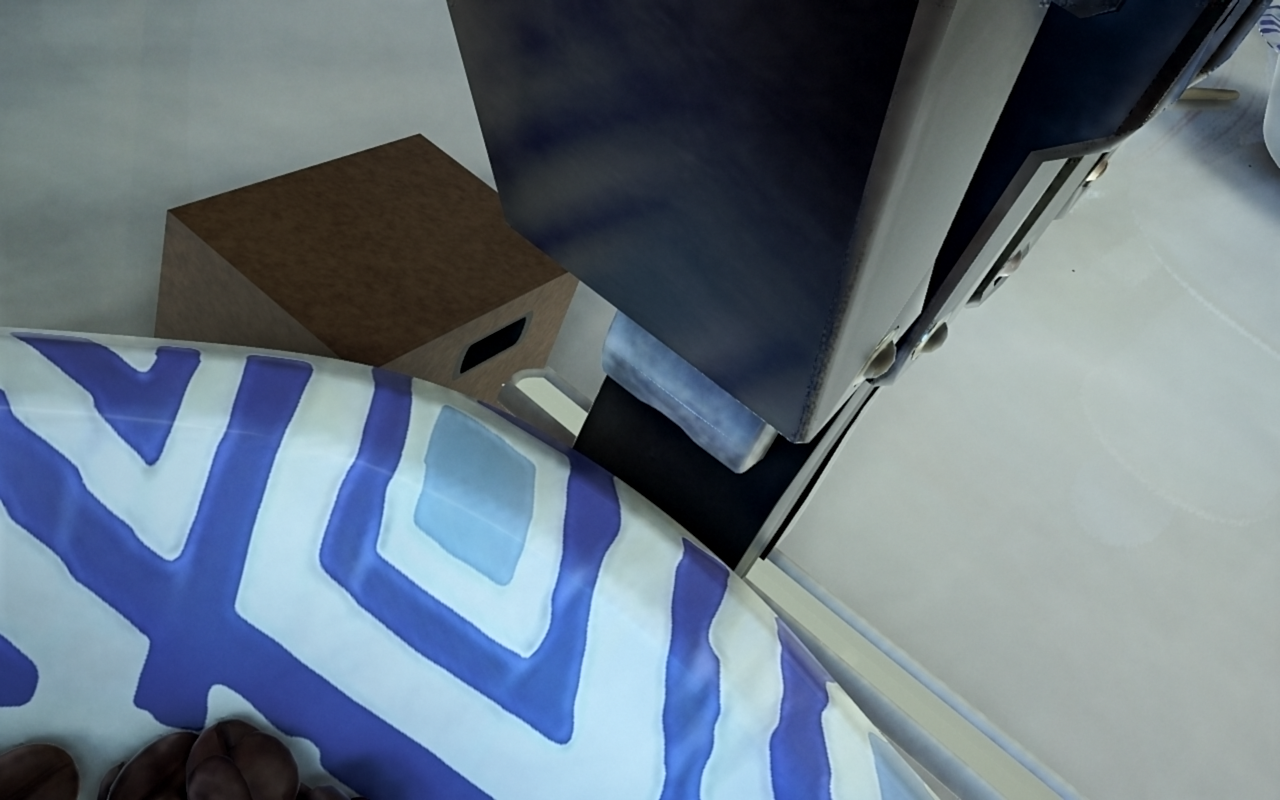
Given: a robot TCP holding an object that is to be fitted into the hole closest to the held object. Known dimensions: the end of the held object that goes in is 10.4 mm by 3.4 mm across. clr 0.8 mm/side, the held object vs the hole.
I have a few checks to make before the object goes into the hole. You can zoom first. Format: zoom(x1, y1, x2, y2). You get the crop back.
zoom(360, 250, 610, 500)
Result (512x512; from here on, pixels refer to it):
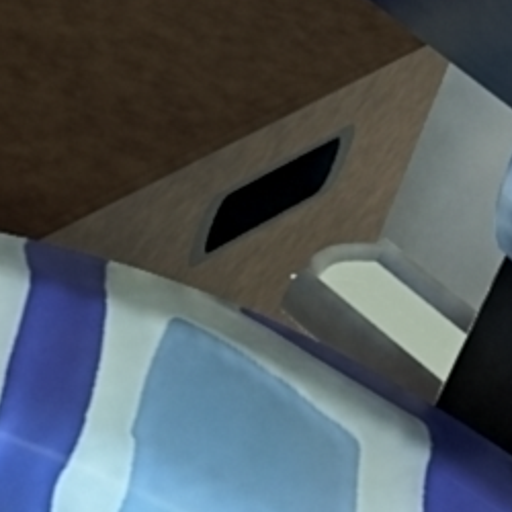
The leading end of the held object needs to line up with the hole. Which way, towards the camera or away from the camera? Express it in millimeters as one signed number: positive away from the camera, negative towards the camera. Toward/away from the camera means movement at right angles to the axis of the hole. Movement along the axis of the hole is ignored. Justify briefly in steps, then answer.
Leading end at (317, 259), hole at (274, 193)
Gap along the axis ≈ 7.7 mm
Pushed straight in, it lands at (222, 182)
Its miss has a component of 47.1 px towards the camera
Scale that way ≈ 6.45 px/mm
Offset = 47.1 / 6.45 = 7.3 mm
=> 7.3
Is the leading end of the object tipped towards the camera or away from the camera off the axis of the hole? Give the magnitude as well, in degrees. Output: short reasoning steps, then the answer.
Leading end at (317, 259)
10 mm back along its center line: (443, 363)
If it were straight, that would be at (444, 362)
The difference has a component of 0.7 px towards the camera
At about 4.95 px/mm, that's 0.7 / 4.95 = 0.1 mm
Its tail end leans asin(0.1 / 10) = 1° that way, so its leading end points away from the camera
=> Away, 1°
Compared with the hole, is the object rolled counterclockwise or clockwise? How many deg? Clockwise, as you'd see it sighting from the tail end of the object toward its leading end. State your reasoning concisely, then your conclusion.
Across its leading end, its midline runs from (307, 278) to (327, 238)
Matched to the hole, that would run from (310, 277) to (324, 240)
So it's rolled about 11° clockwise
=> Clockwise, 11°
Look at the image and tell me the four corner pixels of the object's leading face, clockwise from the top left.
(277, 256), (374, 222), (354, 261), (257, 297)
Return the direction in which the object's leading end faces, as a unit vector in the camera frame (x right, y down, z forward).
[-0.75, -0.60, 0.27]
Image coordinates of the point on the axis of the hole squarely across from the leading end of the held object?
(364, 267)
